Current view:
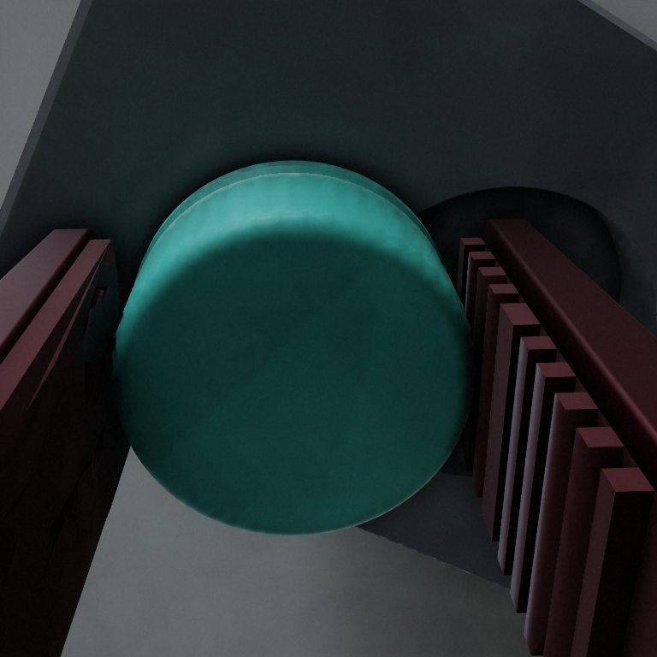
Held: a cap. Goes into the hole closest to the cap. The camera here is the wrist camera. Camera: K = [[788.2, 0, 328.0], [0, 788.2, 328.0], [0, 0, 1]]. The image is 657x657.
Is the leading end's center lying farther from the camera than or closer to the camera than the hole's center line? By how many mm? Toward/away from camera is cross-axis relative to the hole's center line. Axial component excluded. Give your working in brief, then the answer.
Leading end at [293, 316], hole at [496, 344]
Gap along the axis ≈ 0.8 mm
Pushed straight in, it lands at [293, 313]
Its miss has a component of 84.1 px closer to the camera
Scale that way ≈ 8.24 px/mm
Offset = 84.1 / 8.24 = 10.2 mm
Answer: 10.2 mm closer
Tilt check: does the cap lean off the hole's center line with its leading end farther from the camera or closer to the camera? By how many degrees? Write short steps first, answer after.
If it were straight, the cap would be seen about 24° from end-on
It's seen about 23° from end-on
Its back end leans 24 - 23 = 1° closer to the camera, so its leading end points farther from the camera
Answer: 1° farther
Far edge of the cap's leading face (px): [336, 442]
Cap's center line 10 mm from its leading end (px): [295, 358]
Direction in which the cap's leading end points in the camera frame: [-0.05, -0.41, 0.91]
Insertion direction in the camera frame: [-0.04, -0.42, 0.90]
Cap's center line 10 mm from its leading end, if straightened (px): [294, 359]
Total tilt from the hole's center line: 1°
